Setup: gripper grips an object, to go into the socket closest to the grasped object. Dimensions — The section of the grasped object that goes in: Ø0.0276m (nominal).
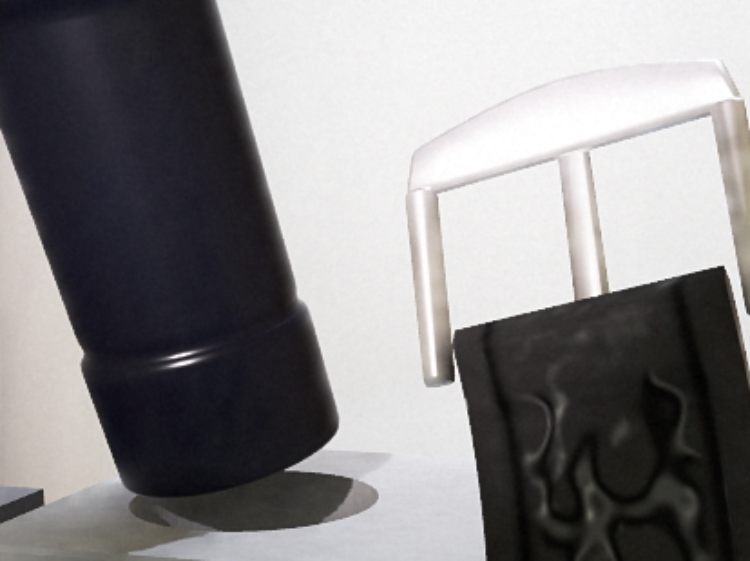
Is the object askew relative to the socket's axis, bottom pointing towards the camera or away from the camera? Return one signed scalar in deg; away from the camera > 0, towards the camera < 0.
7
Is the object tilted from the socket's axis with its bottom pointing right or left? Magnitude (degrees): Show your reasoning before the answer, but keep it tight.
Bottom at [234, 451]
50 mm back along its center line: [104, 45]
If it were straight, that would be at [221, 41]
The difference has a component of 114.4 px left
At about 9.21 px/mm, that's 114.4 / 9.21 = 12.4 mm
Its upper end leans asin(12.4 / 50) = 14° that way, so its bottom points right
Answer: right, 14°
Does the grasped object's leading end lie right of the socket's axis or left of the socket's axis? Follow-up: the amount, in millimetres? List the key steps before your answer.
Bottom at [234, 451], socket at [257, 498]
Gap along the axis ≈ 4.7 mm
Pushed straight in, it lands at [235, 486]
Its miss has a component of 21.6 px left
Scale that way ≈ 8.27 px/mm
Offset = 21.6 / 8.27 = 2.6 mm
Answer: left, 2.6 mm
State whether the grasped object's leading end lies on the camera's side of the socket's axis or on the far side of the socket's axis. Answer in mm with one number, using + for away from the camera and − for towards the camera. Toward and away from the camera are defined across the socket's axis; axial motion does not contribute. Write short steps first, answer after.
Bottom at [234, 451], socket at [257, 498]
Gap along the axis ≈ 4.7 mm
Pushed straight in, it lands at [235, 486]
Its miss has a component of 12.3 px away from the camera
Scale that way ≈ 1.94 px/mm
Offset = 12.3 / 1.94 = 6.3 mm
Answer: 6.3
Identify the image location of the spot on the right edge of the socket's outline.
[378, 492]
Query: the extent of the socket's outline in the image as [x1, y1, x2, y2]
[129, 470, 378, 531]
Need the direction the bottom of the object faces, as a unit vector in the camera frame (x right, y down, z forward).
[0.18, 0.91, 0.37]
